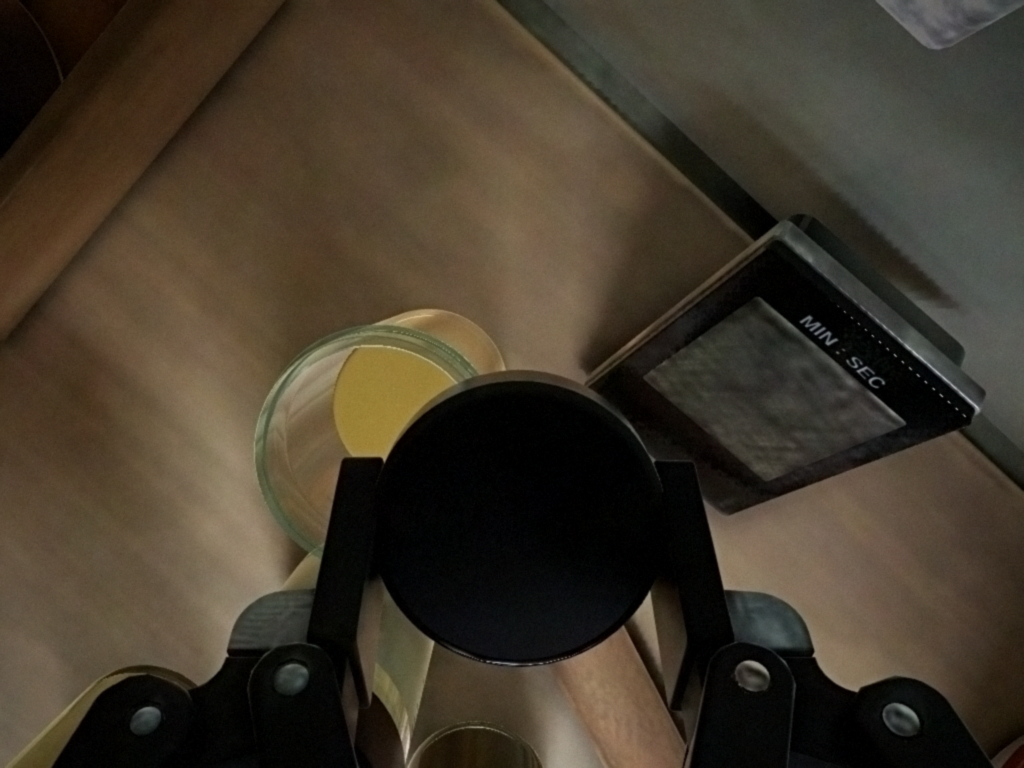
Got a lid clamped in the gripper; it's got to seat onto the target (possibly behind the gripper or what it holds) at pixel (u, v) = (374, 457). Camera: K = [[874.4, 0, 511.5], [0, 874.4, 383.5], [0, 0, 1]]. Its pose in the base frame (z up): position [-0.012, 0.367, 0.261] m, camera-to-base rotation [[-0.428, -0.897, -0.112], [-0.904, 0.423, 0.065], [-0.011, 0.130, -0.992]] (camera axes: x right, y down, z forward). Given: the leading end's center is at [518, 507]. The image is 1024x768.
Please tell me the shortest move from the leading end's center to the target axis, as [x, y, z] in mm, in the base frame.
[19.0, 20.8, 0.0]

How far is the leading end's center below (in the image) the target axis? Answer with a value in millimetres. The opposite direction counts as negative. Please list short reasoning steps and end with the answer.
Leading end at [518, 507], target at [374, 457]
Gap along the axis ≈ 4.6 mm
Pushed straight on, it lands at [518, 501]
Its miss has a component of 43.5 px down in the image
Scale that way ≈ 5.22 px/mm
Offset = 43.5 / 5.22 = 8.3 mm
So: +8.3

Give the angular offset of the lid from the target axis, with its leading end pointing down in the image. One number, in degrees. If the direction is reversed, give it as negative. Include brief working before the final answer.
Leading end at [518, 507]
10 mm back along its center line: [518, 524]
If it were straight, that would be at [518, 523]
The difference has a component of 1.0 px down in the image
At about 5.67 px/mm, that's 1.0 / 5.67 = 0.2 mm
Its rear end leans asin(0.2 / 10) = 1° that way, so its leading end points up in the image
So: -1

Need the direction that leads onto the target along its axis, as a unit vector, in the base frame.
[0.00, 0.00, -1.00]

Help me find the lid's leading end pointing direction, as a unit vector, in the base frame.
[0.02, 0.00, -1.00]

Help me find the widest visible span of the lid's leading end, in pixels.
279

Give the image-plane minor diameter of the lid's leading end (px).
268

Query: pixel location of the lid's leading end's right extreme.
[658, 507]

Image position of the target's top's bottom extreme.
[377, 576]

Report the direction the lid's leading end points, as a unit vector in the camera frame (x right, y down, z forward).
[0.00, -0.15, 0.99]

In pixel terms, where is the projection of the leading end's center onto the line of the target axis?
[370, 462]
